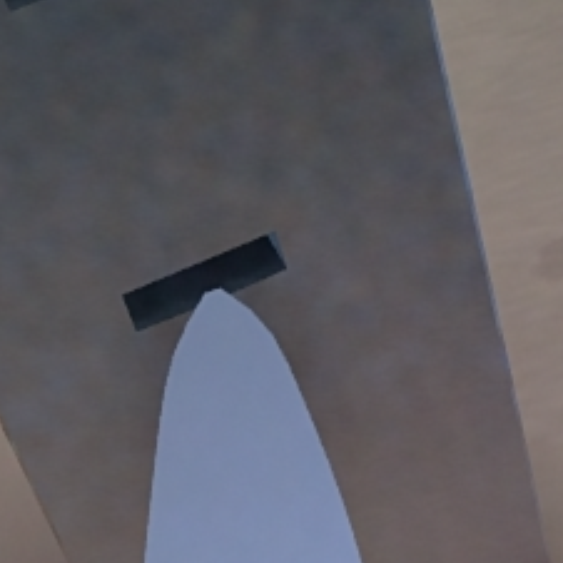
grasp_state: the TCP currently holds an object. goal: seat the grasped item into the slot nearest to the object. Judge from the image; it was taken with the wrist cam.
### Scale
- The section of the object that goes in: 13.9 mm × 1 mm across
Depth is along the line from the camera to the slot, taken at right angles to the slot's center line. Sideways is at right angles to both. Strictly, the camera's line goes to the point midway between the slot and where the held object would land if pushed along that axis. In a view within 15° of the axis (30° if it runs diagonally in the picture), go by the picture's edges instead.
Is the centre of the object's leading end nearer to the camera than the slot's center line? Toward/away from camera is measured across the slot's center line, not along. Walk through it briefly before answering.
Leading end at [215, 292], slot at [205, 282]
Gap along the axis ≈ 15.6 mm
Pushed straight in, it lands at [173, 215]
Its miss has a component of 74.4 px nearer to the camera
Scale that way ≈ 7.43 px/mm
Offset = 74.4 / 7.43 = 10.0 mm
So: yes

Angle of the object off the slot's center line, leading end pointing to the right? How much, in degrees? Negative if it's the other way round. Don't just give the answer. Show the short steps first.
Leading end at [215, 292]
30 mm back along its center line: [240, 479]
If it were straight, that would be at [308, 468]
The difference has a component of 65.5 px to the left
At about 10.84 px/mm, that's 65.5 / 10.84 = 6.0 mm
Its back end leans asin(6.0 / 30) = 12° that way, so its leading end points to the right
So: +12

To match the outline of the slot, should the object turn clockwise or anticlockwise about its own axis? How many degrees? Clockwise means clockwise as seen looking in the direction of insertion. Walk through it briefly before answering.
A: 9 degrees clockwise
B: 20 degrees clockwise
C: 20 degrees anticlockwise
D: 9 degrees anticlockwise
Across its leading end, its midline runs from [201, 294] to [229, 290]
Matched to the slot, that would run from [201, 296] to [228, 288]
So it's rolled about 9° clockwise
So: D
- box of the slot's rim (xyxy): [121, 230, 287, 333]
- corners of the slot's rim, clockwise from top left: [121, 295], [275, 230], [287, 270], [136, 333]
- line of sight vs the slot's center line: 37 degrees
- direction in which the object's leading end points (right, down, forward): [-0.10, -0.68, 0.72]
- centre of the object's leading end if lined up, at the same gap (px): [247, 360]
